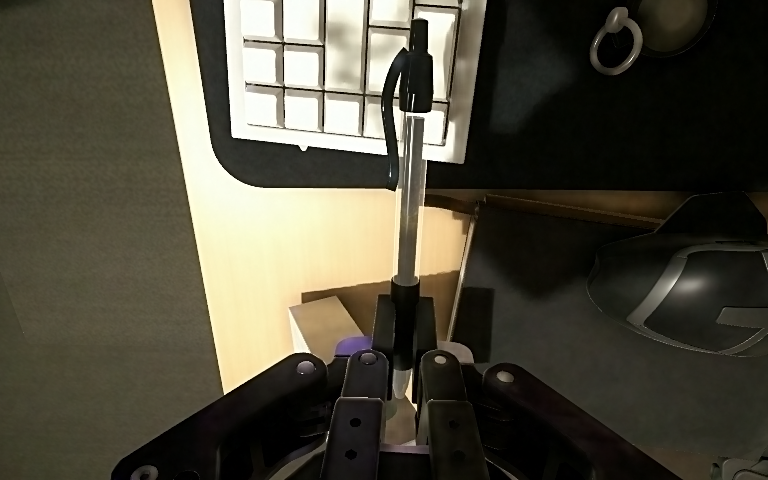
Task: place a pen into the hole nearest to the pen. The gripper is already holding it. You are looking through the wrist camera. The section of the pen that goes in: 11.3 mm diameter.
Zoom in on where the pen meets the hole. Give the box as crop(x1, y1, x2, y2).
crop(300, 300, 470, 470)
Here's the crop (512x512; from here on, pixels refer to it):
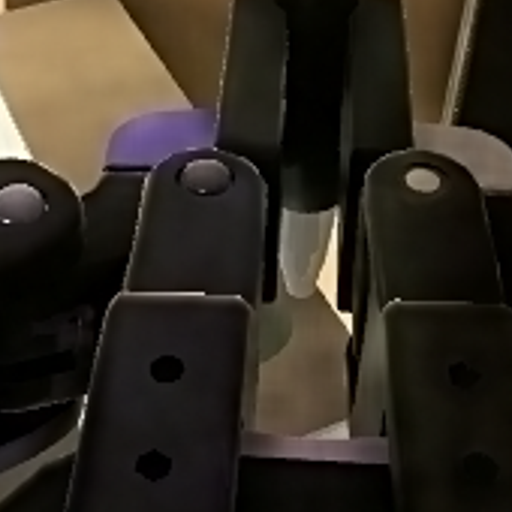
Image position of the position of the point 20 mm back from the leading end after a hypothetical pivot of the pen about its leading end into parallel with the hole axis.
(296, 171)
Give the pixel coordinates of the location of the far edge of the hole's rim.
(235, 286)
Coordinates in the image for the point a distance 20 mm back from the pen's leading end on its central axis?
(306, 170)
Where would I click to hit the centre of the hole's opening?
(236, 325)
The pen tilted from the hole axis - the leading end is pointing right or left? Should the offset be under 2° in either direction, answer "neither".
left
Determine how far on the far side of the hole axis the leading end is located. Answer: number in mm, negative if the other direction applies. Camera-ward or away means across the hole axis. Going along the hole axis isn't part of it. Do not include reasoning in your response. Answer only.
-2.9
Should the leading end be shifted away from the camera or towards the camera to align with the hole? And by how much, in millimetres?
2.9 mm away
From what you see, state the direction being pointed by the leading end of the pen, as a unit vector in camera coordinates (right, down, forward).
[-0.03, 0.92, 0.39]
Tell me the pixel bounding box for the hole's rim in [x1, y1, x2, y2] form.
[179, 286, 293, 368]
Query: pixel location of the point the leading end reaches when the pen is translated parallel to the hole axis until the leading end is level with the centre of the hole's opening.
(302, 337)
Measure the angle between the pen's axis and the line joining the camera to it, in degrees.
49
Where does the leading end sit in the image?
(300, 289)
